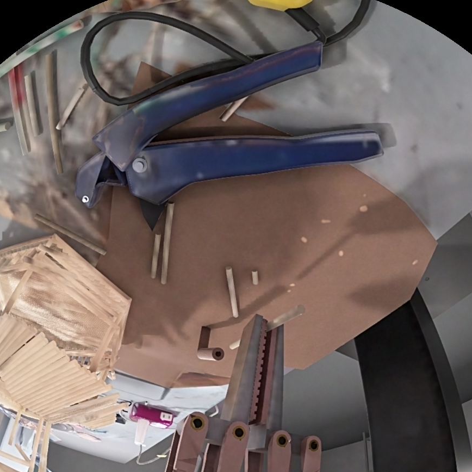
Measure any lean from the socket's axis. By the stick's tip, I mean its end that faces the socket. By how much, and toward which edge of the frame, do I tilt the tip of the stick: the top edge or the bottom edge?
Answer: 8° toward the top edge

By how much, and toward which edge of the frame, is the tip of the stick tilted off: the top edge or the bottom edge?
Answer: 8° toward the bottom edge

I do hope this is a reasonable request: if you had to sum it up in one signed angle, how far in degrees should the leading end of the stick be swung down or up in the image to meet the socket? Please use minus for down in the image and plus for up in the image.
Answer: +8°

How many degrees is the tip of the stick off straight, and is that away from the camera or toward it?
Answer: 4°, away from the camera

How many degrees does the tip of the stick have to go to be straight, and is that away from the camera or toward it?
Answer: 4°, toward the camera

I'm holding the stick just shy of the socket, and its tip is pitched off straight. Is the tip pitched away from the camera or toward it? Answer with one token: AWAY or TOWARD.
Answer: AWAY

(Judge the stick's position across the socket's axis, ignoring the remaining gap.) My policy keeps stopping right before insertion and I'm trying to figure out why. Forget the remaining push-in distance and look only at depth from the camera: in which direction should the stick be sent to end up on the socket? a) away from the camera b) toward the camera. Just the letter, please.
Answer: b

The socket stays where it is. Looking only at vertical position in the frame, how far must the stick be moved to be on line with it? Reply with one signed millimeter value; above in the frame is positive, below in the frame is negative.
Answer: -5.9 mm

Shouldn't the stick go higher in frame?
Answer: No
